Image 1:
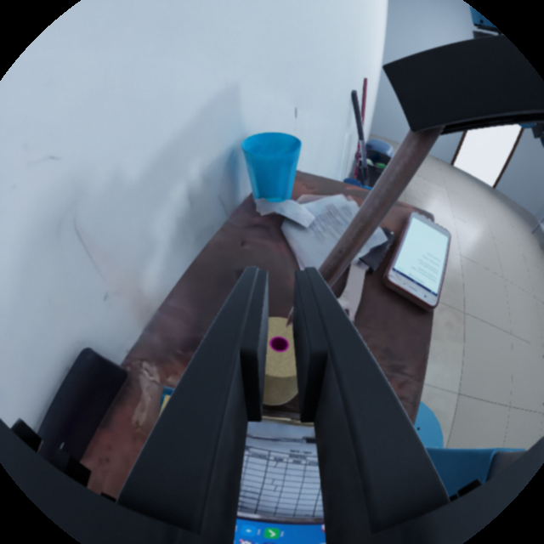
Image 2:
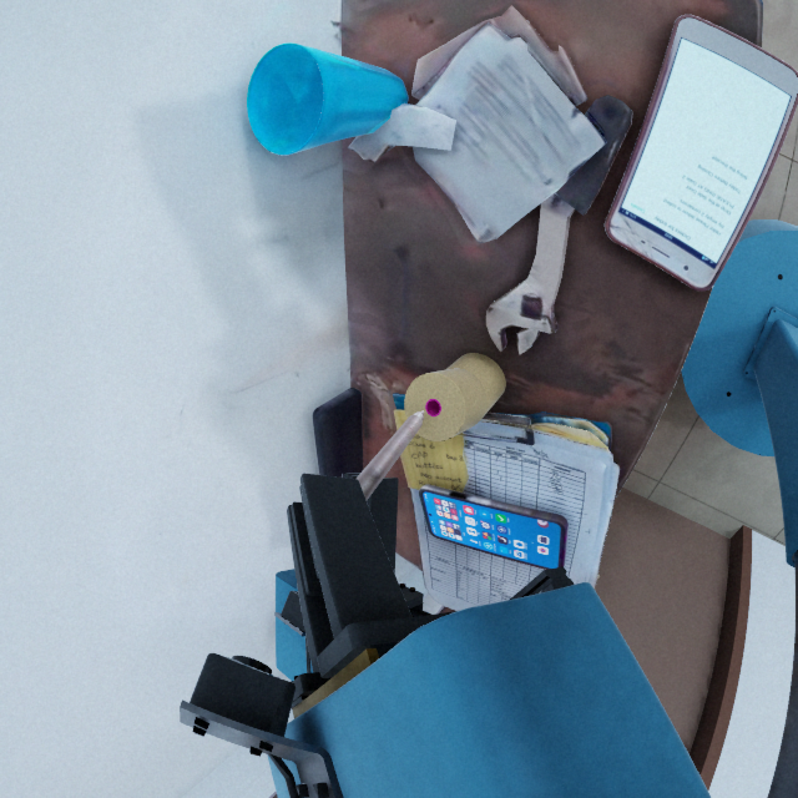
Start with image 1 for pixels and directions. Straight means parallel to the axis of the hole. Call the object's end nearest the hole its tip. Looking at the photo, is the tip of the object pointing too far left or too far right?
It's pointing too far left.

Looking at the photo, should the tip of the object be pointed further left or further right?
It should be pointed further right.

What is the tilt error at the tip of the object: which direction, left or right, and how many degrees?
Left, 16°

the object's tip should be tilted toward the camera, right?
yes

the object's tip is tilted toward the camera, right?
no

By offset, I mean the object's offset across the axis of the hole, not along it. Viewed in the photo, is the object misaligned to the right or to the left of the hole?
Right
